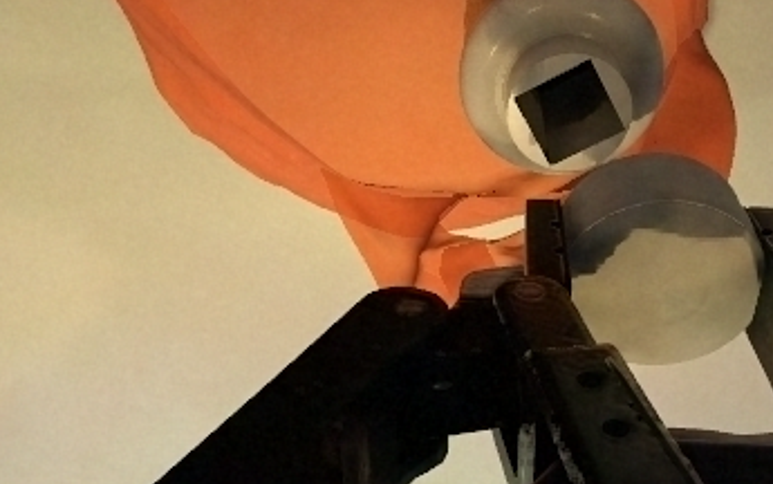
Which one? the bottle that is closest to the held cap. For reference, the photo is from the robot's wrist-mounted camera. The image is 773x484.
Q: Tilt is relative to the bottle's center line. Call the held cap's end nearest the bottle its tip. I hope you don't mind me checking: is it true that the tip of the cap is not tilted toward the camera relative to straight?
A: No

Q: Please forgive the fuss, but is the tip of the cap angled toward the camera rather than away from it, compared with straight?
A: Yes

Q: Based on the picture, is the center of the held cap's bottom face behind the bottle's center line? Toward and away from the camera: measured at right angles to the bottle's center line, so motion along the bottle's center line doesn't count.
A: yes

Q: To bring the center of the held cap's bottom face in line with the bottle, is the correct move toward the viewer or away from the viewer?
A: toward

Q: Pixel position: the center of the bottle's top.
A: (569, 114)

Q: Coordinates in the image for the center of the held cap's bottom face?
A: (648, 233)

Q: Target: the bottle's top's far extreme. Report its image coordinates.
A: (587, 168)

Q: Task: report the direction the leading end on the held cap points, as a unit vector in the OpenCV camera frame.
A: [0.06, -0.54, 0.84]

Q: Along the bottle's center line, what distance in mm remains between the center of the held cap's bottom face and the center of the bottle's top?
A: 42 mm

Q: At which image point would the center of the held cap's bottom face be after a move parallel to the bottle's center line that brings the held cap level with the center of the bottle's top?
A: (618, 151)

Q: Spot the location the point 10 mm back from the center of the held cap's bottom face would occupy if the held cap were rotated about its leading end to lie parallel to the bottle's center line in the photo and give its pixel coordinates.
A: (657, 258)

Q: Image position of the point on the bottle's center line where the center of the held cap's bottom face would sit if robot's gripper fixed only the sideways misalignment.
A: (589, 190)

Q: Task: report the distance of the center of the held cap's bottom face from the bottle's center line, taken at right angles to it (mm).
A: 16 mm

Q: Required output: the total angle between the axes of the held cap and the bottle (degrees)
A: 5°
